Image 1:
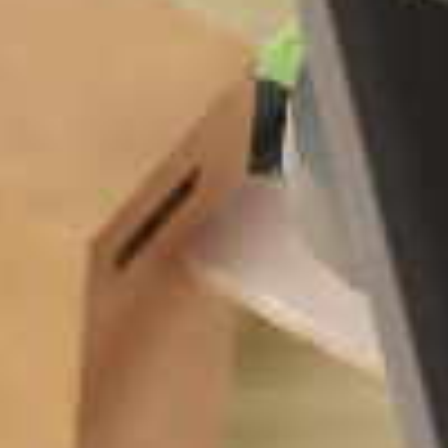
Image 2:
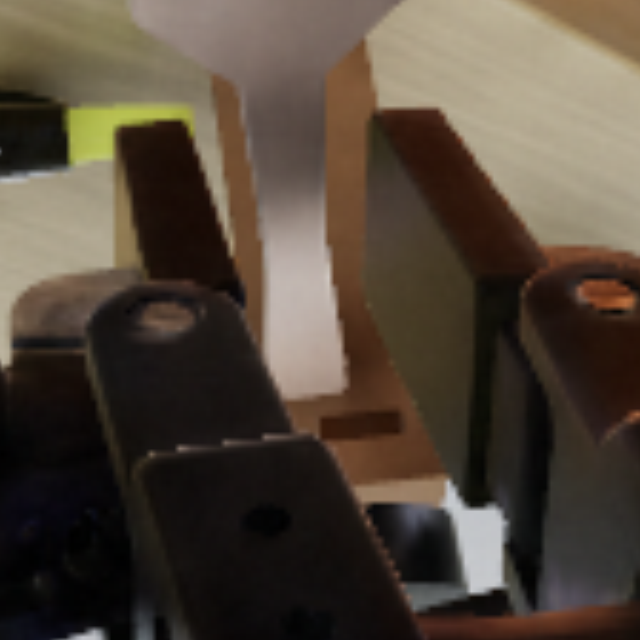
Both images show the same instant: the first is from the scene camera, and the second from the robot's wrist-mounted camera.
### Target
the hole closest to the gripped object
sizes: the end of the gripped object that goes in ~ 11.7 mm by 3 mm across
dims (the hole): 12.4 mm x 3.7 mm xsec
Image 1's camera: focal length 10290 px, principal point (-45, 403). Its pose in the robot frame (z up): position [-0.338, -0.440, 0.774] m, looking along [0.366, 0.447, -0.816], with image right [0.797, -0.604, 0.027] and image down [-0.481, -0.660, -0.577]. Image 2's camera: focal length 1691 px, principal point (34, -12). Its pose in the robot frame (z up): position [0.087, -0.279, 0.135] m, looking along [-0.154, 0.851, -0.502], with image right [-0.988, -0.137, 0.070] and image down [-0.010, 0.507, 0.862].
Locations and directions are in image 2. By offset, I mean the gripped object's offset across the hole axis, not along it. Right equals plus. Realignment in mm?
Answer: 7.6 mm
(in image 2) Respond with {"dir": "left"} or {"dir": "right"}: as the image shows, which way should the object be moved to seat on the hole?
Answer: {"dir": "right"}
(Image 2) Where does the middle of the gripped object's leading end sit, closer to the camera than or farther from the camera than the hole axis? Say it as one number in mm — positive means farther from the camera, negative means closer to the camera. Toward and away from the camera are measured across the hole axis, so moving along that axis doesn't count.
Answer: 5.0
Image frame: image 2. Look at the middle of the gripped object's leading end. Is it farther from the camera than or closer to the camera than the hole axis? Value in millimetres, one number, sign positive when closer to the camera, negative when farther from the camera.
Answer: -5.0
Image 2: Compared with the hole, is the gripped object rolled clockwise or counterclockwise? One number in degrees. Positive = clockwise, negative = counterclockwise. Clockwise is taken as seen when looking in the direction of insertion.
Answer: 0
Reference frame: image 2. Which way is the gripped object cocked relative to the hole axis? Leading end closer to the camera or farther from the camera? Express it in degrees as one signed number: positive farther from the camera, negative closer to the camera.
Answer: 0
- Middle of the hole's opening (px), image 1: (158, 219)
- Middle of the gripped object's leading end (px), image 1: (210, 214)
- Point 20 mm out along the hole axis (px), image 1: (352, 333)
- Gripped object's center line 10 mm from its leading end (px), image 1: (306, 270)
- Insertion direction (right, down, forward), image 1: [-0.81, -0.49, 0.32]
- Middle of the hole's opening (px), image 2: (360, 425)
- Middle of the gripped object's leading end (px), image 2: (306, 388)
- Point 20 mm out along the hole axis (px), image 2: (361, 385)
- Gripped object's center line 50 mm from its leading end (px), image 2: (296, 269)
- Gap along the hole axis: 1.0 mm
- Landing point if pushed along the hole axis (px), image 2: (306, 390)
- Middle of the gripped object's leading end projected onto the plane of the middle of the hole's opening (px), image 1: (200, 208)
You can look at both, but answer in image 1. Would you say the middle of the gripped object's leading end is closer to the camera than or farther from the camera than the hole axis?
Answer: Farther
